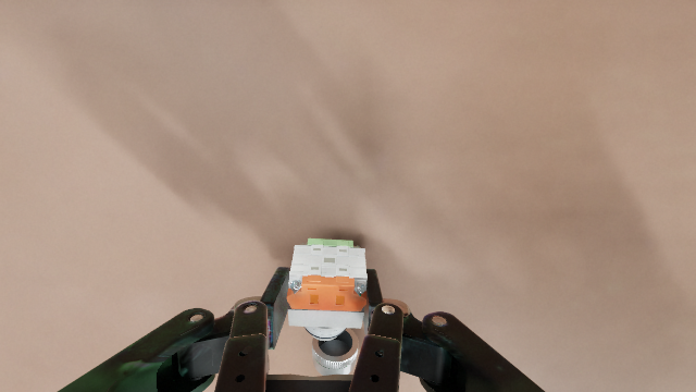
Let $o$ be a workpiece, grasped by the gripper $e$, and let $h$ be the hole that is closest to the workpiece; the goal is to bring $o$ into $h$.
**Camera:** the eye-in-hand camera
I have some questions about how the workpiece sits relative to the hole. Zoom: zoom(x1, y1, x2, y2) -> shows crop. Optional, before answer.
zoom(220, 190, 410, 380)
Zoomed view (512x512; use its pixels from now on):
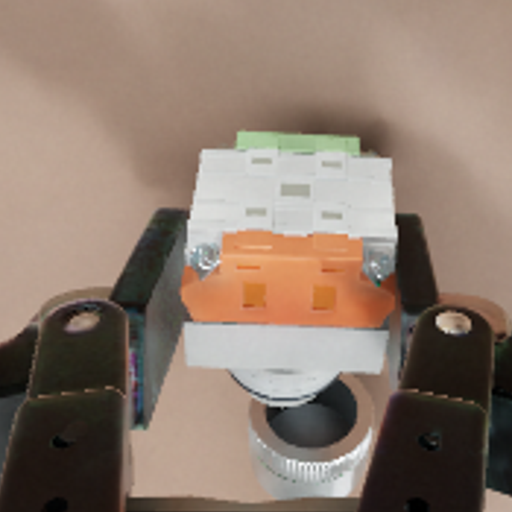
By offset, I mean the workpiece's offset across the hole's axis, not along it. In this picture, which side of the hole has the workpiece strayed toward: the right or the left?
It has strayed toward the left.
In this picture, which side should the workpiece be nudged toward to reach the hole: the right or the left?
It should be nudged toward the right.
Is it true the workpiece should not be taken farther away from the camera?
No
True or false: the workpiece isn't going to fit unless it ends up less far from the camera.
False
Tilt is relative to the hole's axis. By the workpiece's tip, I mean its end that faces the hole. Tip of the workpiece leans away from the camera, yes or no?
Yes
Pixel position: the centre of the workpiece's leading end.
(284,360)
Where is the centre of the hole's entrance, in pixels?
(311,407)
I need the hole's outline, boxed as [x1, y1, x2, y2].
[264, 371, 357, 448]
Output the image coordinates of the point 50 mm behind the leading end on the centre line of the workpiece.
(294,208)
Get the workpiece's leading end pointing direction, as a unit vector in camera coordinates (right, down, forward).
[-0.08, 0.81, 0.59]
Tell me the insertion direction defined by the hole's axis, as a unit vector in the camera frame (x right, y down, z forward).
[-0.06, 0.93, 0.36]
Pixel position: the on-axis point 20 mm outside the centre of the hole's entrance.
(315,339)
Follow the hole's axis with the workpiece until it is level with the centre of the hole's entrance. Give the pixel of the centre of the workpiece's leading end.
(282,415)
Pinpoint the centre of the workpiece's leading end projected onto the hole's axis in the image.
(314,353)
